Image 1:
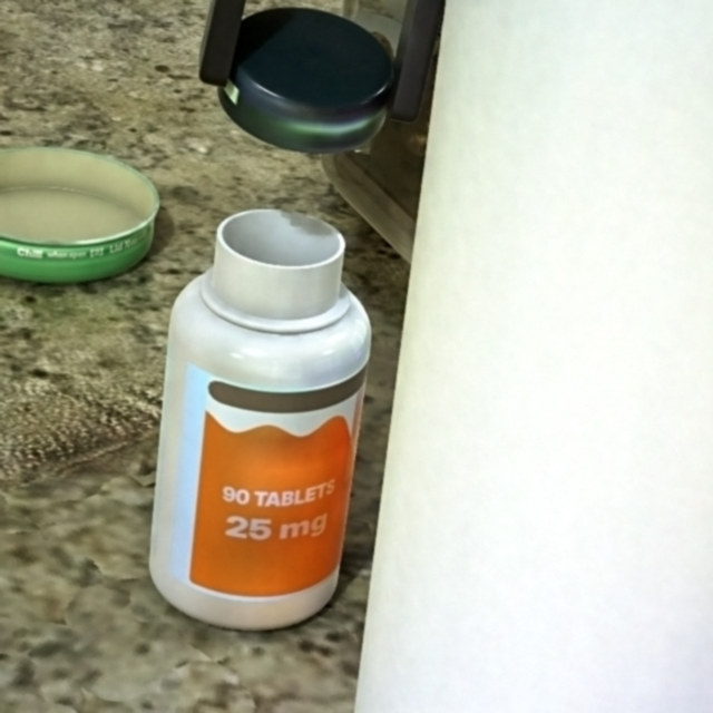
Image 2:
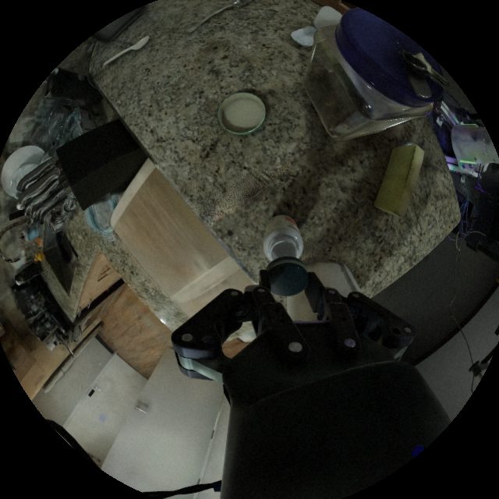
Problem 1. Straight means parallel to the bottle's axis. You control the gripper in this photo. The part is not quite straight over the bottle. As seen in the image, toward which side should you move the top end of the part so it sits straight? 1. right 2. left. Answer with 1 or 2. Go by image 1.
2
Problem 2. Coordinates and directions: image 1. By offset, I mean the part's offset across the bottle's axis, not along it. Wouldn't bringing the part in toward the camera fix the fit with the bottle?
No
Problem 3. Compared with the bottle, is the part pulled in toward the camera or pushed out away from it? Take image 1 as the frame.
Pulled in
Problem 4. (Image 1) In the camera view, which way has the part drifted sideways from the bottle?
To the right
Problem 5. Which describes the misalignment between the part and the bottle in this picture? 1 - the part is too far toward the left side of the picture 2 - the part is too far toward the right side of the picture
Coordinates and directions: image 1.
2
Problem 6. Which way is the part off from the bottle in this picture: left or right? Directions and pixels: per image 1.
right
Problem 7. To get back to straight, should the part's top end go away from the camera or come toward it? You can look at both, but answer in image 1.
Away
